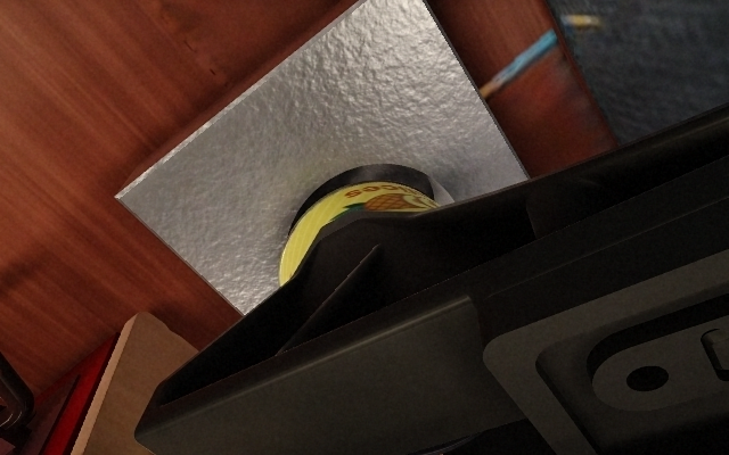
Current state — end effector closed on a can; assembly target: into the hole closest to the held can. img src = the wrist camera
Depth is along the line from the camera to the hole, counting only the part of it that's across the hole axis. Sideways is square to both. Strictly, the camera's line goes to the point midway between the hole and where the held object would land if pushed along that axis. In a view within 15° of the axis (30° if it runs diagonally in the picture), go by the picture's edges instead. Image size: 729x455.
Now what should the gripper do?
Swing the can's back end 6.1° to the left, pivoting on its leading end. Shift the can 5 mm to the right and 1 mm nearer to the camera. Then guide it straight in.

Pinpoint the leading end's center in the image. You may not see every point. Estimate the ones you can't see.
[371, 269]

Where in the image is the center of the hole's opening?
[377, 250]

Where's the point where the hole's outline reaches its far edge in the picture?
[409, 318]

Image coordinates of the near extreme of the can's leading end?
[332, 190]

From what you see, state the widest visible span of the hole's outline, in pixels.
182 px

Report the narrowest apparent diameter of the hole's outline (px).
159 px

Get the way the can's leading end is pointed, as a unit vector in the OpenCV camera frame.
[-0.28, -0.32, 0.91]

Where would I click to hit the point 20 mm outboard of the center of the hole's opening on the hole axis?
[391, 277]

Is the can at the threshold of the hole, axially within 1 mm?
No

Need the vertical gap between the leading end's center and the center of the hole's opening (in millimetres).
8 mm
